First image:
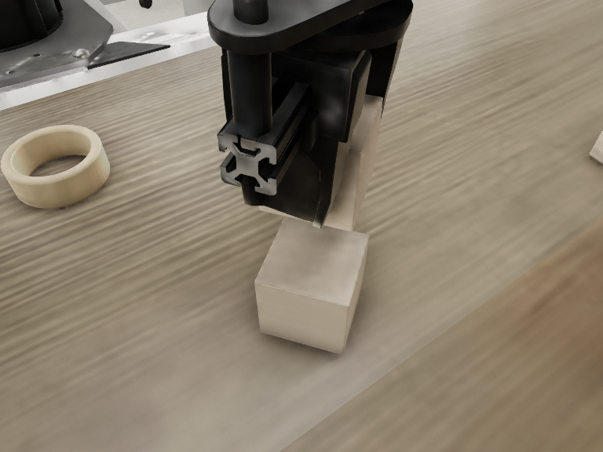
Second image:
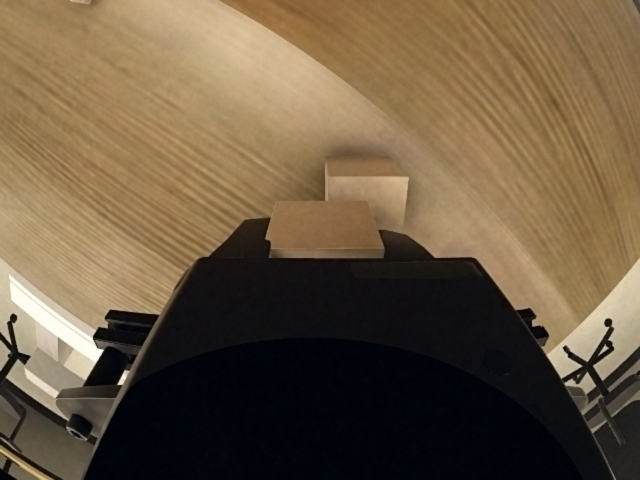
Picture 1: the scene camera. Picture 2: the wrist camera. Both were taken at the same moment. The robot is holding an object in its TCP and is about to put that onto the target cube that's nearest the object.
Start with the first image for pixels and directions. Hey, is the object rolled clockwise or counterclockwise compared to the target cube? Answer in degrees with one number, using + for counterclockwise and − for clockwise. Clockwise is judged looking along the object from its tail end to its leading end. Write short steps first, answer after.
Across its leading end, its midline runs from (275, 181) to (363, 200)
Matched to the target cube, that would run from (275, 181) to (363, 199)
So it's rolled about 1° clockwise
=> -1

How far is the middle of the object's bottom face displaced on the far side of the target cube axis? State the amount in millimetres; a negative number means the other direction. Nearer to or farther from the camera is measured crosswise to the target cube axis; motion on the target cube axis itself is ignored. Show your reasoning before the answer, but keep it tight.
The first image: leading end at (318, 190), target cube at (314, 256)
The second image: leading end at (321, 240), target cube at (367, 213)
Let g be the gap along the axis, d the offset away from the first image's camera, and s the offset to the right in the first image
s ≈ 0.6 mm
In the first image it looks 20.7 mm out along the axis: 0.63 g + 0.77 d = 20.7
In the second image it looks -17.2 mm across the axis (right is positive): -0.99 d + 0.12 s = -17.2
Solving: g = 11.5 mm, d = 17.4 mm
=> 17.4

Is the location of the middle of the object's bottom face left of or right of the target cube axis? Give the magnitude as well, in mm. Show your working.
Leading end at (318, 190), target cube at (314, 256)
Gap along the axis ≈ 11.5 mm
Pushed straight on, it lands at (317, 216)
Its miss has a component of 1.8 px right
Scale that way ≈ 3.15 px/mm
Offset = 1.8 / 3.15 = 0.6 mm
=> Right, 0.6 mm

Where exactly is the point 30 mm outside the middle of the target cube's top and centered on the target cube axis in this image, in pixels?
(316, 183)

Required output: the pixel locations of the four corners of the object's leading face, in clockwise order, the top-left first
(290, 154), (373, 171), (352, 232), (259, 210)

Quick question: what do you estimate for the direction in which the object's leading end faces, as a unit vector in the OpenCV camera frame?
[0.00, 0.69, 0.72]

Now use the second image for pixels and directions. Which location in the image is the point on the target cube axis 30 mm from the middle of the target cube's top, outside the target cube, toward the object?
(384, 260)

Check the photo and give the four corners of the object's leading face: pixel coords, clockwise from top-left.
(275, 200), (367, 200), (361, 274), (281, 274)

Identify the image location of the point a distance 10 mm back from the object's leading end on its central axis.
(321, 256)

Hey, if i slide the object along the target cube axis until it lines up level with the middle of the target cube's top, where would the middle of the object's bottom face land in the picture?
(320, 224)
